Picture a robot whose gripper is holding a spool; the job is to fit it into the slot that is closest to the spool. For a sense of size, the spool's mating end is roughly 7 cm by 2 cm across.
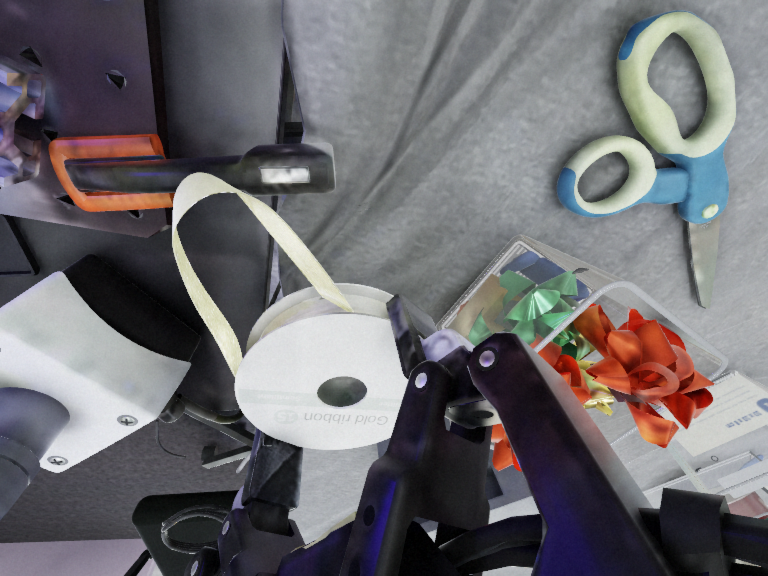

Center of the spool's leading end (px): (382, 421)
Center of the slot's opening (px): (447, 495)
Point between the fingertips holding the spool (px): (339, 353)
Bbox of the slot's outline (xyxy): [398, 461, 503, 530]
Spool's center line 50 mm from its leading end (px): (330, 362)
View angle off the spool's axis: 40°
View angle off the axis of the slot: 26°
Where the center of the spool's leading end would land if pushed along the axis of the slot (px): (450, 498)

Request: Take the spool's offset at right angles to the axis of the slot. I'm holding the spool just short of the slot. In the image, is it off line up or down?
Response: down

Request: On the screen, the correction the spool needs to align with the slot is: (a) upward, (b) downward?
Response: (a) upward

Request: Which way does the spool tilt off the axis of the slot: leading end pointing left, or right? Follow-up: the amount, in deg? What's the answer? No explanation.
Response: 0°
